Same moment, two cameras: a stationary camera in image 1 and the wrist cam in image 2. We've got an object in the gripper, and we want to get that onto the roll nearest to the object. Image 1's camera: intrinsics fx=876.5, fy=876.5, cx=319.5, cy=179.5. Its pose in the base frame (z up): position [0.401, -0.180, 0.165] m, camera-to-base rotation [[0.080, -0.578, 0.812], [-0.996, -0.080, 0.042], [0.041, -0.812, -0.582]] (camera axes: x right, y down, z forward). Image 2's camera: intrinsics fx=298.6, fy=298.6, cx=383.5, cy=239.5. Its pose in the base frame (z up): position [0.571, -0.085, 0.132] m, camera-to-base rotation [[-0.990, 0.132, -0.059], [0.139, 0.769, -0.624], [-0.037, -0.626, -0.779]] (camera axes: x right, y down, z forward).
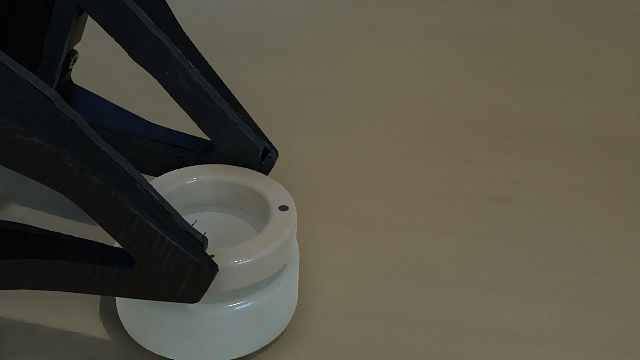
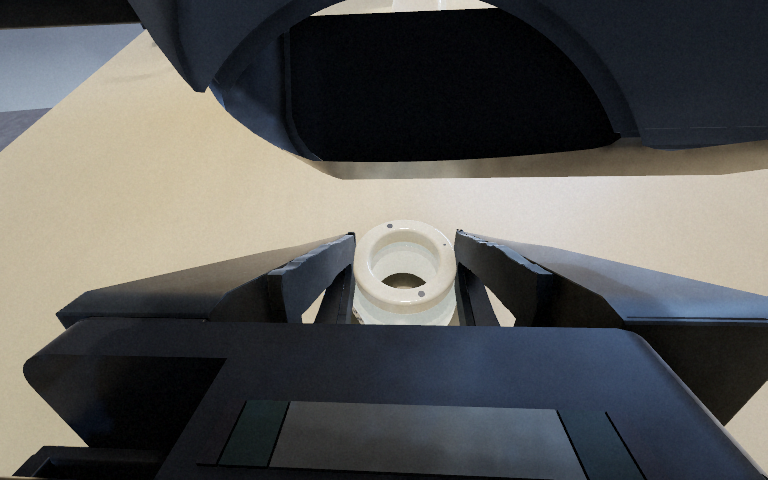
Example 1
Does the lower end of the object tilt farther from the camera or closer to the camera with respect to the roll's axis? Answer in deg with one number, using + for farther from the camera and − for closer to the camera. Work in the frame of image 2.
0

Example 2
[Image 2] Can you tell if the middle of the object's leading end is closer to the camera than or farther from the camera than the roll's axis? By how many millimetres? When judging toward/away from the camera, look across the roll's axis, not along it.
Farther, 1.8 mm

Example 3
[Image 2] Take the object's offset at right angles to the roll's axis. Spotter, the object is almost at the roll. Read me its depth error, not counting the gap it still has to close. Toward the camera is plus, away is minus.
-1.8 mm
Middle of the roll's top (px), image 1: (206, 245)
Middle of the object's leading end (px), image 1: (212, 238)
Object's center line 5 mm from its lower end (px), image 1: (212, 221)
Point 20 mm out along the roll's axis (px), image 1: (203, 176)
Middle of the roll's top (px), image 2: (403, 277)
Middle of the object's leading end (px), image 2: (404, 269)
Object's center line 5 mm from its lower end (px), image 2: (404, 261)
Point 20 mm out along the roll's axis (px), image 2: (404, 246)
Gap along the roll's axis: 2.8 mm
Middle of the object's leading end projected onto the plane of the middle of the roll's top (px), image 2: (404, 273)
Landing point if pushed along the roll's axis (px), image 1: (213, 247)
